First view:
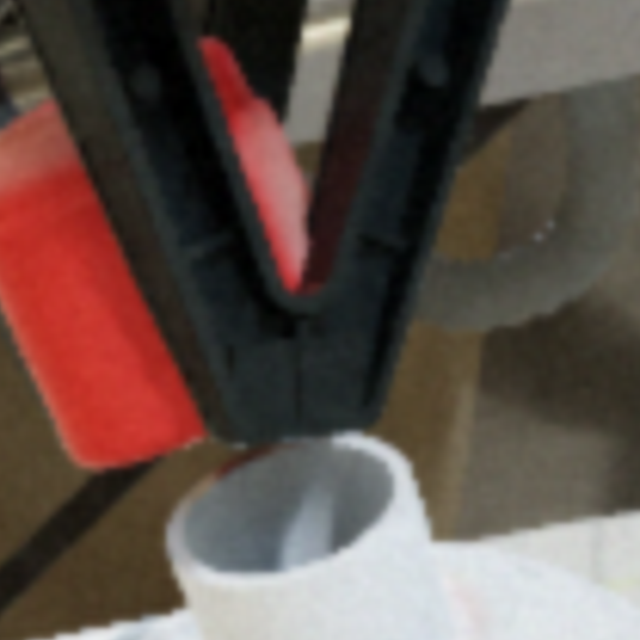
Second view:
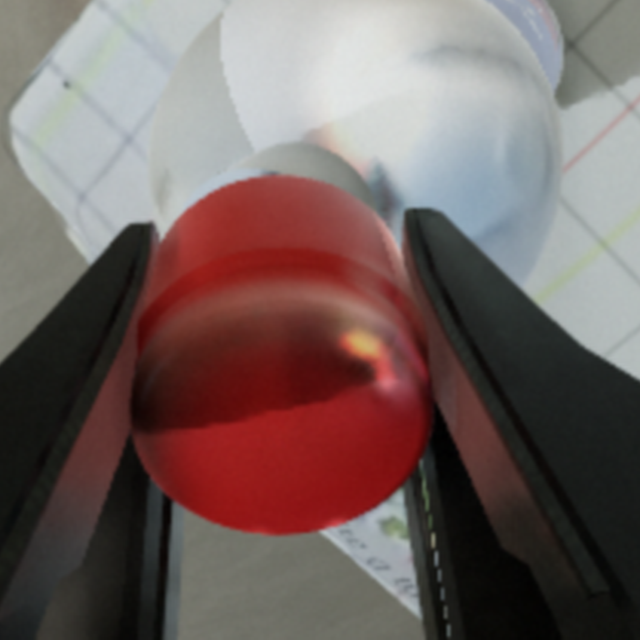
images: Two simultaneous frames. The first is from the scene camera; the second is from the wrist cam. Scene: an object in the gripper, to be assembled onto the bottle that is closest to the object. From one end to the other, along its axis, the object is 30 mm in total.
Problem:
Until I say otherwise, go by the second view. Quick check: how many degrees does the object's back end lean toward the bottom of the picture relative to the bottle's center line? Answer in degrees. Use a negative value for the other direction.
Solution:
4
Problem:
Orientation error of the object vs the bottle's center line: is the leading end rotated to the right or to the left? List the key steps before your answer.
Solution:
Leading end at (278, 286)
30 mm back along its center line: (283, 438)
If it were straight, that would be at (156, 403)
The difference has a component of 120.2 px to the right
At about 11.55 px/mm, that's 120.2 / 11.55 = 10.4 mm
Its back end leans asin(10.4 / 30) = 20° that way, so its leading end points to the left
So: Left
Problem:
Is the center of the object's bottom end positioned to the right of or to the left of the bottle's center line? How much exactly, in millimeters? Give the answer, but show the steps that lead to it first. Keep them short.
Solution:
Leading end at (278, 286), bottle at (257, 254)
Gap along the axis ≈ 8.8 mm
Pushed straight on, it lands at (303, 261)
Its miss has a component of 45.5 px to the right
Scale that way ≈ 7.81 px/mm
Offset = 45.5 / 7.81 = 5.8 mm
So: Right, 5.8 mm
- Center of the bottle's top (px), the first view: (286, 507)
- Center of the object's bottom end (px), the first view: (223, 405)
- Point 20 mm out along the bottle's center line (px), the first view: (221, 316)
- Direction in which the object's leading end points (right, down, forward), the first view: [0.43, 0.88, 0.19]
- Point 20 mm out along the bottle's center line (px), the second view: (188, 312)
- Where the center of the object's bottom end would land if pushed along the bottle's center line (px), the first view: (251, 485)
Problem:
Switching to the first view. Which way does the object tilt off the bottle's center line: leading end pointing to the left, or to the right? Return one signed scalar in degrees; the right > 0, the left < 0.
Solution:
5
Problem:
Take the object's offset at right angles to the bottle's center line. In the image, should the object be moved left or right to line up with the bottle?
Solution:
Right
